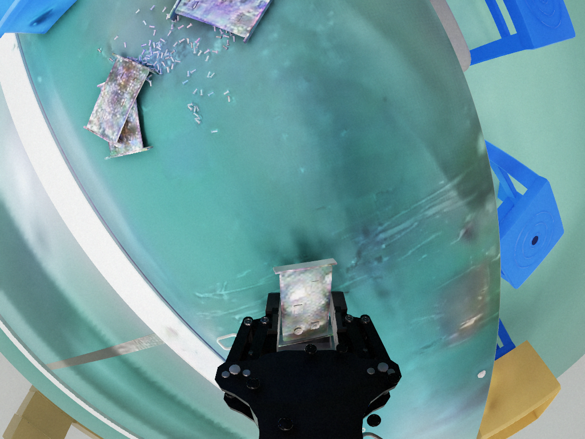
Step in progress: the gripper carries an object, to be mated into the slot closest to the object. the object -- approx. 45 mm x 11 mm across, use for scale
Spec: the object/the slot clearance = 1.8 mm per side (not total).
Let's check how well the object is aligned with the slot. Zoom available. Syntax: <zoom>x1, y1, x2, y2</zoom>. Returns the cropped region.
<zoom>230, 250, 370, 390</zoom>
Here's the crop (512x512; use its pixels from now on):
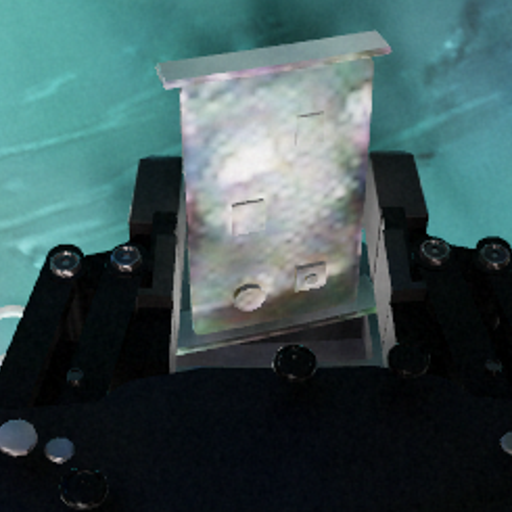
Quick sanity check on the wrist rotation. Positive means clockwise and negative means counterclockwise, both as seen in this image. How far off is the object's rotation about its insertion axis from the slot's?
-15°
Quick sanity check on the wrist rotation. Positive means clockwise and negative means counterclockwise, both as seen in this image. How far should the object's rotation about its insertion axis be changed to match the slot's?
15°
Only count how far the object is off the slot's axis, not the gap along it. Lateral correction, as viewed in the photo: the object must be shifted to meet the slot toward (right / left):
Left
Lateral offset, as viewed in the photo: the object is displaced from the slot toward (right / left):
Right
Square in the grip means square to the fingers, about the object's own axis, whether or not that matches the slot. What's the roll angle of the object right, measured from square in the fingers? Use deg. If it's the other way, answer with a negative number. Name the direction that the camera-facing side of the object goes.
16
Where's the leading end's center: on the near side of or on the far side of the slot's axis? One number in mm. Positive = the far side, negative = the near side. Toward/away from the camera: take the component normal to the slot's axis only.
-2.2
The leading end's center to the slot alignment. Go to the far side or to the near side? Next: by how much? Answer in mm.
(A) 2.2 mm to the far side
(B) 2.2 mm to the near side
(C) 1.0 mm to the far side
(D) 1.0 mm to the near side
A
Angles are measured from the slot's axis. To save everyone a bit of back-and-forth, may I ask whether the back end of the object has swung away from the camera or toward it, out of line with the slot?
Away
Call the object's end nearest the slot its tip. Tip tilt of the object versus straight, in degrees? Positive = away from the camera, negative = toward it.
-4°
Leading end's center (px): (273, 317)
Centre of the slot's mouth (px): (256, 338)
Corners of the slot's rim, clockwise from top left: (144, 316), (366, 308), (373, 358), (140, 366)
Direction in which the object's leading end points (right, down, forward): [0.02, 0.94, 0.34]
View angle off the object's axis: 44 degrees
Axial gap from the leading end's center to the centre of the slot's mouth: 9.4 mm
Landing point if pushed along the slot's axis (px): (273, 345)
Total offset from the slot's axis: 4.3 mm
